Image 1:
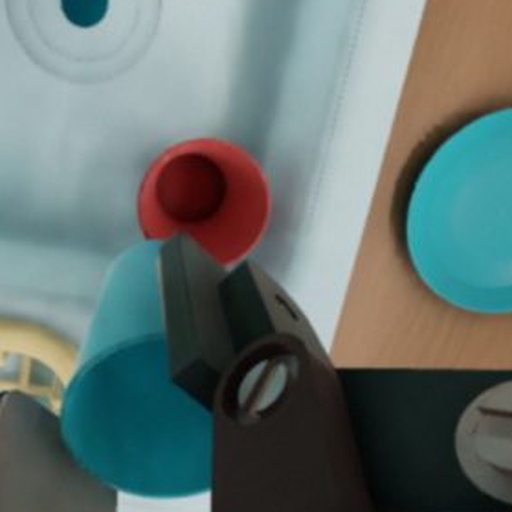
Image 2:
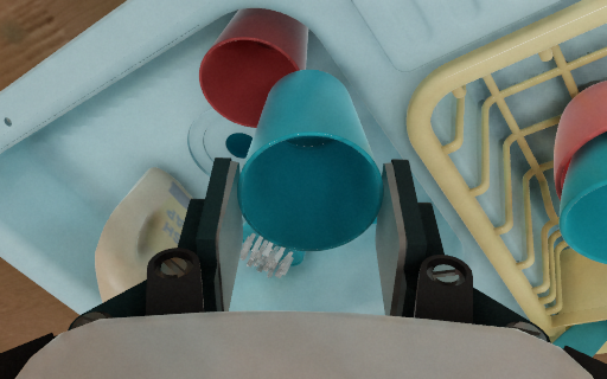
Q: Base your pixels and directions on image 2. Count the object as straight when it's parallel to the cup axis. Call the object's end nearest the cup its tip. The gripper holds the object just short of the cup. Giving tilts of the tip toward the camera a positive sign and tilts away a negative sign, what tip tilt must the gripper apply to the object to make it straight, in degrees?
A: +10.6°

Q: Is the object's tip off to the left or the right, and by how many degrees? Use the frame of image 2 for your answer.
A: The left, 5.4°

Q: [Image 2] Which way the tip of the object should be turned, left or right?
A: It should be turned to the right.

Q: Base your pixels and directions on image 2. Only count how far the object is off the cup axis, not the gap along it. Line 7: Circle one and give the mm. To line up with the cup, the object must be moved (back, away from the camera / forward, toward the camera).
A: Back, away from the camera, 10.6 mm

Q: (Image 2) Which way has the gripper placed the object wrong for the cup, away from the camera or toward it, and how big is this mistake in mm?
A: Toward the camera, 10.6 mm.

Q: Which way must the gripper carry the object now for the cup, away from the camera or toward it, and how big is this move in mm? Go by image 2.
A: Away from the camera, 10.6 mm.

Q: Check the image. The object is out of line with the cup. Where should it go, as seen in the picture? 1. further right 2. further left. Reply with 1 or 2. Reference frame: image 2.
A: 2

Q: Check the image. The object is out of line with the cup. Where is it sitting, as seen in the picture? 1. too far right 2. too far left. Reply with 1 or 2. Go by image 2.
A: 1
